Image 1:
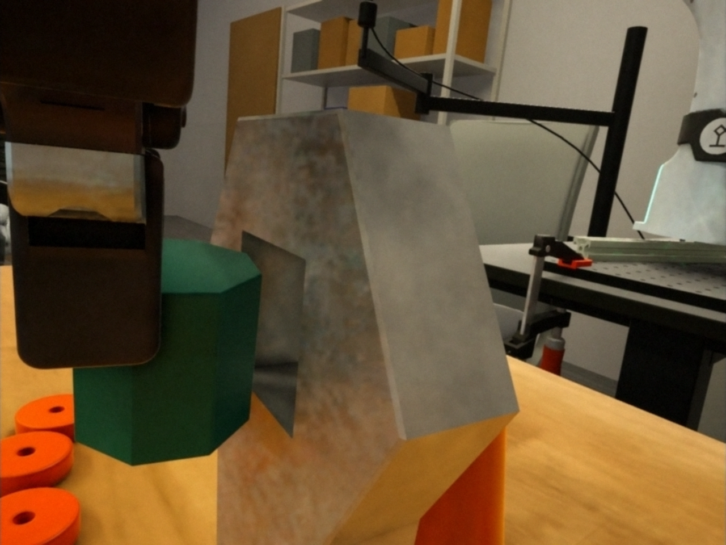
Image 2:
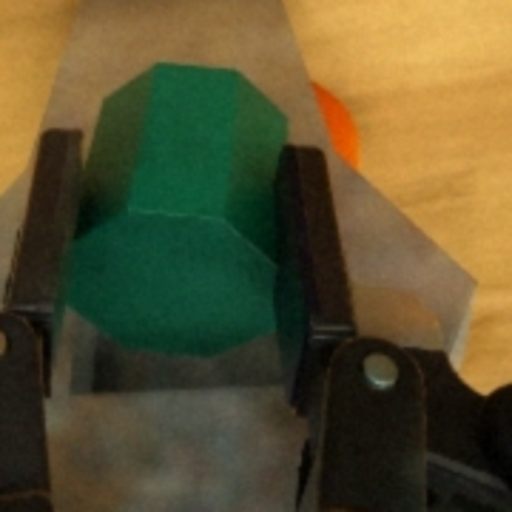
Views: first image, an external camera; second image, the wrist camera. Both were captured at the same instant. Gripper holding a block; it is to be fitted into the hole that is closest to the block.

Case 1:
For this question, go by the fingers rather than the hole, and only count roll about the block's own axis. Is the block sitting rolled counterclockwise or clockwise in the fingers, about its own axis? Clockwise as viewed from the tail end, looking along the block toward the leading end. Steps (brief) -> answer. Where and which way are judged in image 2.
Across its leading end, its midline runs from (133, 264) to (224, 275)
Square in the fingers, that would run from (132, 268) to (225, 271)
So it's rolled about 6° clockwise
Answer: clockwise
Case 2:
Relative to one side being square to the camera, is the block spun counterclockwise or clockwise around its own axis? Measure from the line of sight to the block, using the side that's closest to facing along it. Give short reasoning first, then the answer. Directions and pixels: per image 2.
Across its leading end, its midline runs from (133, 264) to (224, 275)
Square to the camera, that would run from (132, 267) to (225, 273)
So it's rolled about 4° clockwise
Answer: clockwise
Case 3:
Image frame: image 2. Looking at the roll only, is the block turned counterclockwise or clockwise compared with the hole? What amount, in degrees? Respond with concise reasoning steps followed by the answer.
Across its leading end, its midline runs from (133, 264) to (224, 275)
Matched to the hole, that would run from (132, 269) to (225, 271)
So it's rolled about 6° clockwise
Answer: 6 degrees clockwise
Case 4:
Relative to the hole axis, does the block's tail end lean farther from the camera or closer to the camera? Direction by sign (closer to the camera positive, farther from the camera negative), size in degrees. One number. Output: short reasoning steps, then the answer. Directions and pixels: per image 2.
Leading end at (178, 270)
30 mm back along its center line: (184, 162)
If it were straight, that would be at (165, 162)
The difference has a component of 1.8 px closer to the camera
At about 3.96 px/mm, that's 1.8 / 3.96 = 0.5 mm
Its tail end leans asin(0.5 / 30) = 1° that way, so its leading end points farther from the camera
Answer: +1
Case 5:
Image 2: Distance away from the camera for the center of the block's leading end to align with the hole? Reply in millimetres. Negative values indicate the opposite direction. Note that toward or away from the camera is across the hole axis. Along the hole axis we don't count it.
-2.8
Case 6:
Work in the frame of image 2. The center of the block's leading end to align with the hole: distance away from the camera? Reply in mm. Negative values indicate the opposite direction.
-2.8
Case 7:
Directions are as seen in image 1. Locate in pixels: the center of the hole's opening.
(264, 324)
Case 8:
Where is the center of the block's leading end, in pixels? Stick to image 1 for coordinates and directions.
(248, 336)
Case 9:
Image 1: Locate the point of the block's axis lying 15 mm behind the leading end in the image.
(184, 339)
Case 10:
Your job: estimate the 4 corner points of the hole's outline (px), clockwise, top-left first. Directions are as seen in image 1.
(242, 229), (306, 259), (292, 439), (235, 370)
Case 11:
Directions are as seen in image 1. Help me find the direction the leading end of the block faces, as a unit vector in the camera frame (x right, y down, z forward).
[0.90, 0.00, 0.44]
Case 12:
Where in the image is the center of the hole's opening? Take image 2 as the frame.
(179, 294)
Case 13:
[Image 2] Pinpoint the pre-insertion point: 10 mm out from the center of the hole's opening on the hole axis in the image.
(175, 262)
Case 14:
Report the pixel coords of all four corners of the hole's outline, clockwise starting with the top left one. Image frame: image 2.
(86, 220), (272, 210), (292, 385), (68, 395)
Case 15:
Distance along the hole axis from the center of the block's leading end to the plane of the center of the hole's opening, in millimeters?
3.9 mm
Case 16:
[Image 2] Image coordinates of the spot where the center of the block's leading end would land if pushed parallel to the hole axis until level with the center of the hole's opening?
(180, 282)
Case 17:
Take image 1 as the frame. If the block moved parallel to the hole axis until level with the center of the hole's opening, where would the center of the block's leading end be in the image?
(263, 334)
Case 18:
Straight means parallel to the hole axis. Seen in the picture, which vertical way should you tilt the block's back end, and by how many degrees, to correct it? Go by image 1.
Down, 2°
